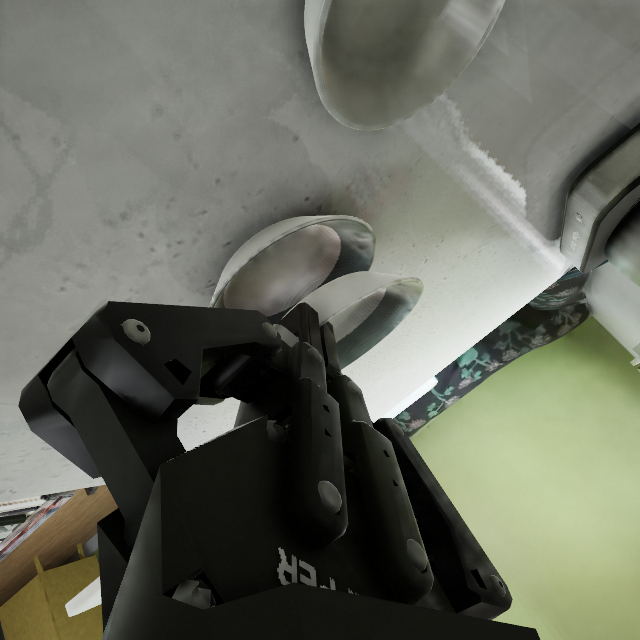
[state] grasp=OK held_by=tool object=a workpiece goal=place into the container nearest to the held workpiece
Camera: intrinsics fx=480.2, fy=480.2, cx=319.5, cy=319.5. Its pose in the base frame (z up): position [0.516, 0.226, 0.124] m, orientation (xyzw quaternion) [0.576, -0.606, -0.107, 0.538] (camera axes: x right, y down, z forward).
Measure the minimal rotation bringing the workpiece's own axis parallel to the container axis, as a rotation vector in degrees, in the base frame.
[-3, 5, 0]
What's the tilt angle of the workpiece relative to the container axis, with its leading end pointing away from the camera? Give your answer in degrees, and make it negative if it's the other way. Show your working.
Leading end at (319, 310)
20 mm back along its center line: (344, 344)
If it were straight, that would be at (343, 343)
The difference has a component of 1.5 px farther from the camera
At about 0.74 px/mm, that's 1.5 / 0.74 = 2.0 mm
Its tail end leans asin(2.0 / 20) = 6° that way, so its leading end points closer to the camera
Answer: -6
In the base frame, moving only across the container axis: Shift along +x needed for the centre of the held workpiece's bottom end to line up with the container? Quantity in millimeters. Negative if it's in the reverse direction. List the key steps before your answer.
Move right ≈ -3.6 mm, along [0.54, -0.84, 0.00]
Move farther from the camera ≈ -6.1 mm, along [-0.84, -0.54, 0.00]
x: -3.6 × 0.54 + -6.1 × -0.84 = 3.2 mm
Answer: 3.2
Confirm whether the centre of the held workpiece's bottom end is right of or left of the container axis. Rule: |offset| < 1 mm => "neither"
right
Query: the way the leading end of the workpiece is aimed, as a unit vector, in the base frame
[0.08, 0.06, -1.00]
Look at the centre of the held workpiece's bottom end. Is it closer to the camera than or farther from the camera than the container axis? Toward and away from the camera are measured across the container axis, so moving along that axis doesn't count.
farther
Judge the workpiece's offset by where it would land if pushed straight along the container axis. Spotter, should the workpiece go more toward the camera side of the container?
Yes
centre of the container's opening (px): (296, 291)
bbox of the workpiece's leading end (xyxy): [267, 269, 369, 347]
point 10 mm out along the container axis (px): (307, 307)
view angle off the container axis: 62°
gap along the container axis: 11.8 mm
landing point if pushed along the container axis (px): (306, 292)
